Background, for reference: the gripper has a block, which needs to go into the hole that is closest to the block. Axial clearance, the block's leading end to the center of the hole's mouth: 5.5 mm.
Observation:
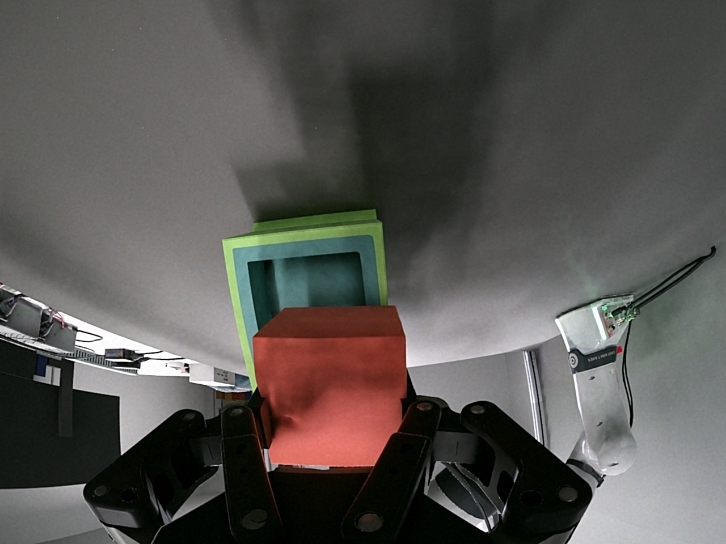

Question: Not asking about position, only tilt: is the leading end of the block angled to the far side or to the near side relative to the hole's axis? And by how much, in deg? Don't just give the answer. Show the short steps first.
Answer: If it were straight, the block would be seen about 28° from end-on
It's seen about 23° from end-on
Its back end leans 28 - 23 = 5° to the near side, so its leading end points to the far side
Final answer: Far side, 5°
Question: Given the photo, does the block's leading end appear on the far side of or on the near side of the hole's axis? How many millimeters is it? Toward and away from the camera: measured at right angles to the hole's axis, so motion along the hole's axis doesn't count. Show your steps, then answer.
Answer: Leading end at (342, 362), hole at (309, 315)
Gap along the axis ≈ 5.5 mm
Pushed straight in, it lands at (343, 357)
Its miss has a component of 32.8 px to the far side
Scale that way ≈ 1.61 px/mm
Offset = 32.8 / 1.61 = 20.4 mm
Final answer: Far side, 20.4 mm
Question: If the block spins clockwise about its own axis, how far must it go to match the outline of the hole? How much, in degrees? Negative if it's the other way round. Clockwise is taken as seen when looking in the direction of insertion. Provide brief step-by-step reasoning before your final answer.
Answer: Across its leading end, its midline runs from (288, 362) to (397, 360)
Matched to the hole, that would run from (289, 365) to (397, 357)
So it's rolled about 3° clockwise
Final answer: -3
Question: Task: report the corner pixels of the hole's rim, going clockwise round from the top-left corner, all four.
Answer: (246, 261), (361, 250), (371, 364), (266, 369)
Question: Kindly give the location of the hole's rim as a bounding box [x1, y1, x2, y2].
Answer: [246, 250, 371, 369]
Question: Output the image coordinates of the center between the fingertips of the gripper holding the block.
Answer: (339, 385)
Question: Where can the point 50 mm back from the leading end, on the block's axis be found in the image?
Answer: (337, 408)
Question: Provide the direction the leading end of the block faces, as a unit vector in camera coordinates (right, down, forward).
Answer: [-0.01, -0.12, 0.99]
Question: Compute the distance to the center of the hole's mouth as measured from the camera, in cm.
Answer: 17.7 cm
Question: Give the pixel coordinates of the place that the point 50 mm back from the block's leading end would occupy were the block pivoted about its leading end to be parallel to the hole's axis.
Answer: (336, 416)
